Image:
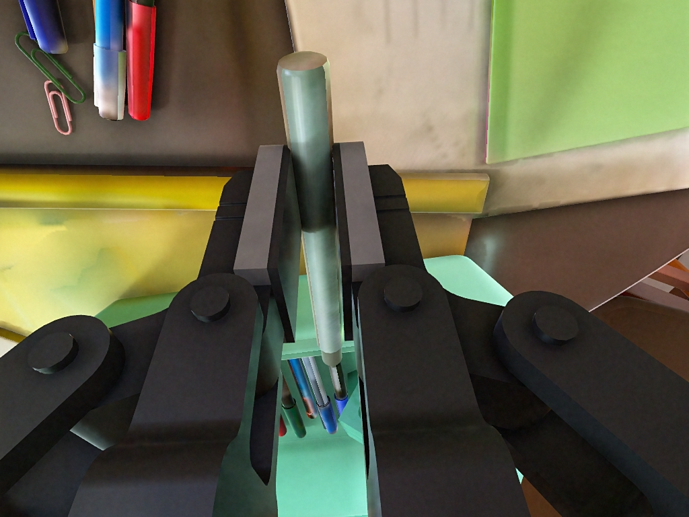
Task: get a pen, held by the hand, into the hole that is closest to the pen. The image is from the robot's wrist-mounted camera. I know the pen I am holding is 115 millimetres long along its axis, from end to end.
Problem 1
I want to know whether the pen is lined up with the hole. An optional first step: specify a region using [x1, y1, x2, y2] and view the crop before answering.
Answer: [230, 290, 420, 480]
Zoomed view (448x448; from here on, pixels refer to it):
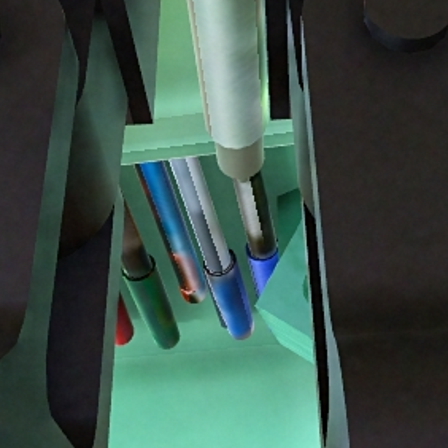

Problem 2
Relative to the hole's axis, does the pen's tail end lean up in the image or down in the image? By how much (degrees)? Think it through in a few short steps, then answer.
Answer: Leading end at [242, 179]
30 mm back along its center line: [233, 80]
If it were straight, that would be at [206, 105]
The difference has a component of 25.4 px up in the image
At about 6.5 px/mm, that's 25.4 / 6.5 = 3.9 mm
Its tail end leans asin(3.9 / 30) = 7° that way, so its leading end points down in the image
=> Up, 7 degrees

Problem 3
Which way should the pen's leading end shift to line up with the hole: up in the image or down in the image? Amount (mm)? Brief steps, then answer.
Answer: Leading end at [242, 179], hole at [323, 286]
Gap along the axis ≈ 86.8 mm
Pushed straight in, it lands at [303, 302]
Its miss has a component of 15.3 px down in the image
Scale that way ≈ 4.29 px/mm
Offset = 15.3 / 4.29 = 3.6 mm
=> Up, 3.6 mm
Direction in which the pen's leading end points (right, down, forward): [0.02, 0.68, 0.73]
